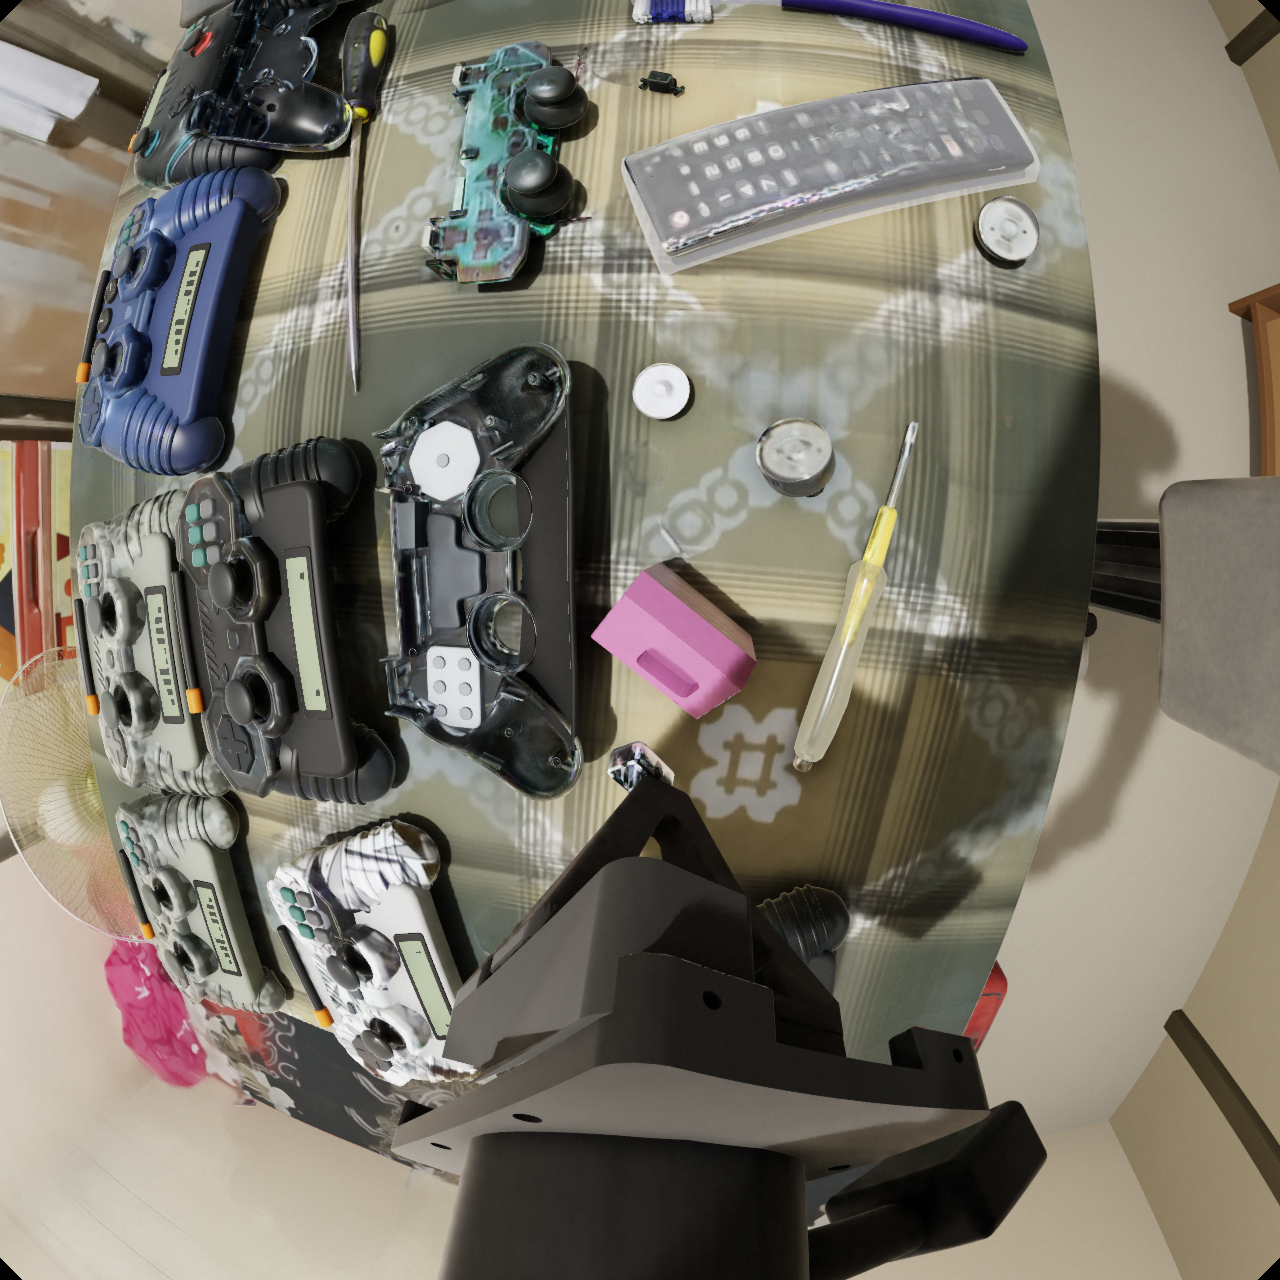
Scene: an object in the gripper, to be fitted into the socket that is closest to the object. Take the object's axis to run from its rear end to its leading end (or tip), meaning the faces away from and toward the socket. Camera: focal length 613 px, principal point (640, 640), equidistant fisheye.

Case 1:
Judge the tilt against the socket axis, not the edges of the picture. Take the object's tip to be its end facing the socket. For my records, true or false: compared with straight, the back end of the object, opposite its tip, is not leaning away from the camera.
True
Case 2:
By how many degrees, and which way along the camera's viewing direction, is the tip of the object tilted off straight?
15° away from the camera
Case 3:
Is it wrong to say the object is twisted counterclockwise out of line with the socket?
Yes
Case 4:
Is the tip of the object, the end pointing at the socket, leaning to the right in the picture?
No
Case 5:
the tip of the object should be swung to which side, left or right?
right
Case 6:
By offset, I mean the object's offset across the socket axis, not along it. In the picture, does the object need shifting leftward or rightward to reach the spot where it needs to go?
It needs shifting leftward.
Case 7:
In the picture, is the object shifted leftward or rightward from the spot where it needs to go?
It's shifted rightward.
